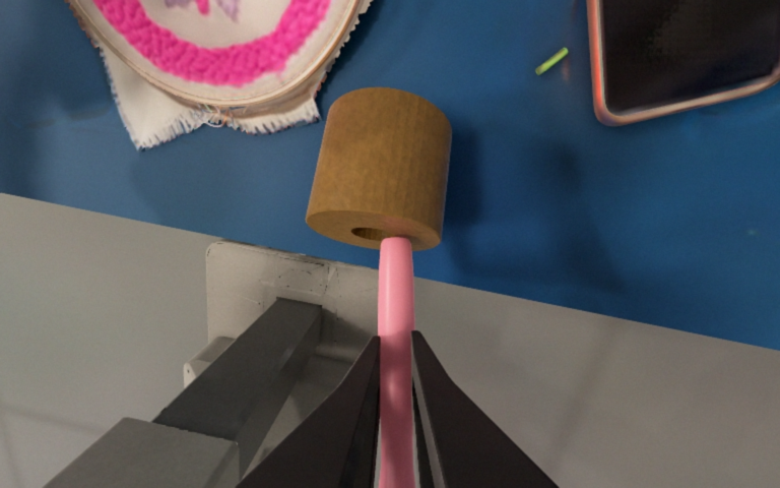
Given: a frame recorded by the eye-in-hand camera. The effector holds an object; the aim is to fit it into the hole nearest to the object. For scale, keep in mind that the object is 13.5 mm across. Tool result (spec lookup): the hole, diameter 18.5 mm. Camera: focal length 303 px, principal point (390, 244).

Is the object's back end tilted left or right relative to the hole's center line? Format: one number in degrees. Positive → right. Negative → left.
8

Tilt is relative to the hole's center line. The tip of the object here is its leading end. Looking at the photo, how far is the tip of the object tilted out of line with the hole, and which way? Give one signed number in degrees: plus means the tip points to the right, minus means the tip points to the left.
-8°

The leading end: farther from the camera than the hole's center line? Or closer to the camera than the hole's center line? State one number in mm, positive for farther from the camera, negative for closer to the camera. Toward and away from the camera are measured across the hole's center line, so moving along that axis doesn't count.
-6

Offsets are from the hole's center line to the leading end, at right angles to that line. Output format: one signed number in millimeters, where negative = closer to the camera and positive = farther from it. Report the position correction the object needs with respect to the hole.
6
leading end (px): (395, 240)
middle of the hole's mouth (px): (373, 234)
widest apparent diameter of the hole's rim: 46 px
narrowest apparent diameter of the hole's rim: 12 px
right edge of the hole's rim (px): (395, 238)
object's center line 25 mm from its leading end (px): (396, 306)
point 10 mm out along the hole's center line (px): (369, 258)
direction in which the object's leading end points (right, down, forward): [0.00, -0.97, 0.23]
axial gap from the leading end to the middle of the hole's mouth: 3 mm
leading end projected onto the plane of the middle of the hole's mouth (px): (396, 234)
